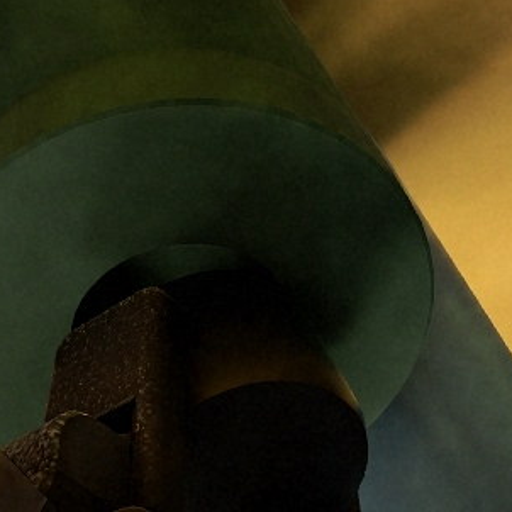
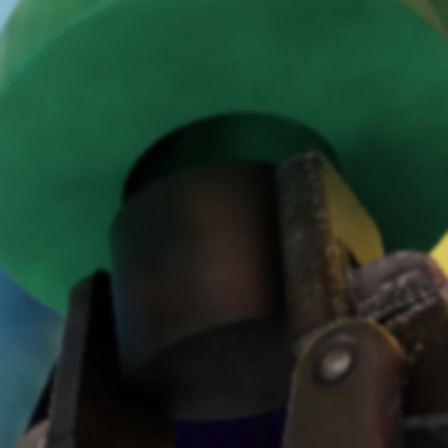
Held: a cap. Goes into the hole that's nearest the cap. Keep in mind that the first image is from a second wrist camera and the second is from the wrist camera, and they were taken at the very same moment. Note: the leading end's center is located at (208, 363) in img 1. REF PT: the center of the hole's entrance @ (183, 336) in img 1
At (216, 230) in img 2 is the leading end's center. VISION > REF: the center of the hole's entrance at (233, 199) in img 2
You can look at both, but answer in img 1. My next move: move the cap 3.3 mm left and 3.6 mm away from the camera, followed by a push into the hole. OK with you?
No. That move goes the wrong way. Tilt the cap's rear end 7.3° left and 3.9° away from the camera, pivoting on its leading end. Shift the cap 3.3 mm left and 3.6 mm toward the camera. Then guide it straight in.
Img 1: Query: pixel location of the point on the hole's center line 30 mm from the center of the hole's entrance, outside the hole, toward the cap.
(205, 475)
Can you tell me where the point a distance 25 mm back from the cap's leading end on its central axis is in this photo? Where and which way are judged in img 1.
(249, 467)
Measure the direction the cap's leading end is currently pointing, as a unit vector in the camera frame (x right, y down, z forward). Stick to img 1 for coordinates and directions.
[-0.26, -0.41, 0.87]
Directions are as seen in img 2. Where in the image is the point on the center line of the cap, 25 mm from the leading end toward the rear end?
(245, 362)
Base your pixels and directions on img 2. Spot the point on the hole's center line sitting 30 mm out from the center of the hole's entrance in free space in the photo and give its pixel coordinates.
(259, 345)
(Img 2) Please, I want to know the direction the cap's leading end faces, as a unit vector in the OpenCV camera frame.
[-0.19, -0.81, 0.56]
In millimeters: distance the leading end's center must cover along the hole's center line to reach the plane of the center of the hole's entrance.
3.8 mm
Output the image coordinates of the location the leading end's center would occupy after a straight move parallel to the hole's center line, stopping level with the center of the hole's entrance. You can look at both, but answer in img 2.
(213, 214)
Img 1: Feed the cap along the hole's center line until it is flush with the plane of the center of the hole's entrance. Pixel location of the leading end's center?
(205, 348)
